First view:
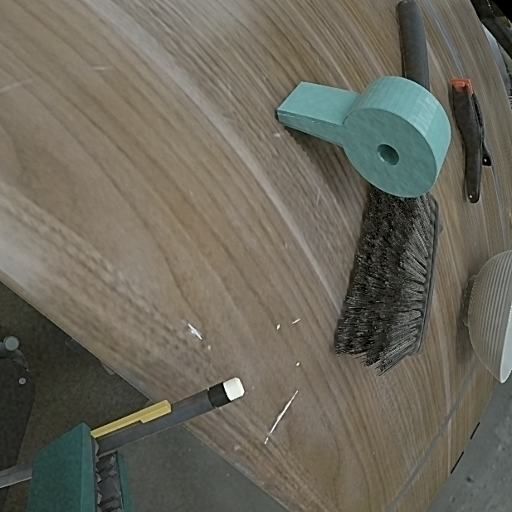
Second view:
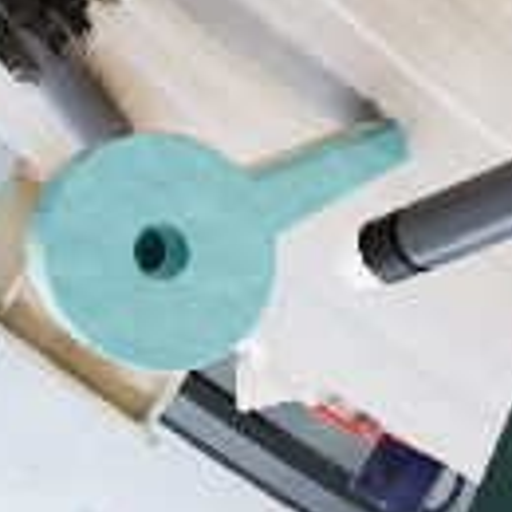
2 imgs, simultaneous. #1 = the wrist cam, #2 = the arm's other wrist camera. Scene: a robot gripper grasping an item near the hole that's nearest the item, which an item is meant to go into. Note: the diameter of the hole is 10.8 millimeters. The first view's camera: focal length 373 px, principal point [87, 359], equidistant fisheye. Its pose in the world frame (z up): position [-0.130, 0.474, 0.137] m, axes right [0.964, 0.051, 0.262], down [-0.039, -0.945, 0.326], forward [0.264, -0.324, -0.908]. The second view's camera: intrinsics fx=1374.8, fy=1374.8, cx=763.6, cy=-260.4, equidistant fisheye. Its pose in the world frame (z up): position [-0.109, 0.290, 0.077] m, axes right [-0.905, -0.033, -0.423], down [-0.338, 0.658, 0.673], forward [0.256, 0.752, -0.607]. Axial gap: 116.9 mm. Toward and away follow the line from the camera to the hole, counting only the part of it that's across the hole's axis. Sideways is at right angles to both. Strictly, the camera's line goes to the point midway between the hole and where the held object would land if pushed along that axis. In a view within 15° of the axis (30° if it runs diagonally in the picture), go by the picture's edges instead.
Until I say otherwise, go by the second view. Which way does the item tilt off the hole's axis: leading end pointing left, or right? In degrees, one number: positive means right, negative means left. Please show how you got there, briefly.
Leading end at [352, 264]
10 mm back along its center line: [415, 238]
If it were straight, that would be at [384, 266]
The difference has a component of 34.6 px right
At about 8.94 px/mm, that's 34.6 / 8.94 = 3.9 mm
Its rear end leans asin(3.9 / 10) = 23° that way, so its leading end points left
Answer: -23

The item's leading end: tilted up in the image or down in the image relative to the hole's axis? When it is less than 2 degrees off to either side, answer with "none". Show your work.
Leading end at [352, 264]
10 mm back along its center line: [415, 238]
If it were straight, that would be at [384, 266]
The difference has a component of 30.1 px up in the image
At about 9.44 px/mm, that's 30.1 / 9.44 = 3.2 mm
Its rear end leans asin(3.2 / 10) = 19° that way, so its leading end points down in the image
Answer: down

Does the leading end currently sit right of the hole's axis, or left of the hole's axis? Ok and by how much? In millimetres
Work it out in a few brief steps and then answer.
Leading end at [352, 264], hole at [161, 252]
Gap along the axis ≈ 116.9 mm
Pushed straight in, it lands at [150, 242]
Its miss has a component of 12.1 px left
Scale that way ≈ 5.17 px/mm
Offset = 12.1 / 5.17 = 2.3 mm
Answer: 2.3 mm left

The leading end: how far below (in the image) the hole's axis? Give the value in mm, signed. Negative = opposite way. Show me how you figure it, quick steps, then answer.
Leading end at [352, 264], hole at [161, 252]
Gap along the axis ≈ 116.9 mm
Pushed straight in, it lands at [150, 242]
Its miss has a component of 8.7 px up in the image
Scale that way ≈ 5.27 px/mm
Offset = 8.7 / 5.27 = 1.7 mm
Answer: -1.7

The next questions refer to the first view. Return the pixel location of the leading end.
[241, 385]

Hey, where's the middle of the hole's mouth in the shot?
[387, 154]

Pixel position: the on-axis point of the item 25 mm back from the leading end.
[173, 414]

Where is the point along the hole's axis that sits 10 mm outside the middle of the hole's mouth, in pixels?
[380, 168]

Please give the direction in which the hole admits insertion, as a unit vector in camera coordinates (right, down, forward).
[0.64, -0.76, -0.09]

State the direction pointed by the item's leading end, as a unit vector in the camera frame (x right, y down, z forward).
[0.79, -0.42, -0.44]

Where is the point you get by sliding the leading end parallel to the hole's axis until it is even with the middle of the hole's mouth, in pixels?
[390, 160]

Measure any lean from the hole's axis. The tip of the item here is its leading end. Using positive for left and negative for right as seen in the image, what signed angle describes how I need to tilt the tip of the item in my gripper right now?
27°

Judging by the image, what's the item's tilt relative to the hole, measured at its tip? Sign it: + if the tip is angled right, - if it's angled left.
27°
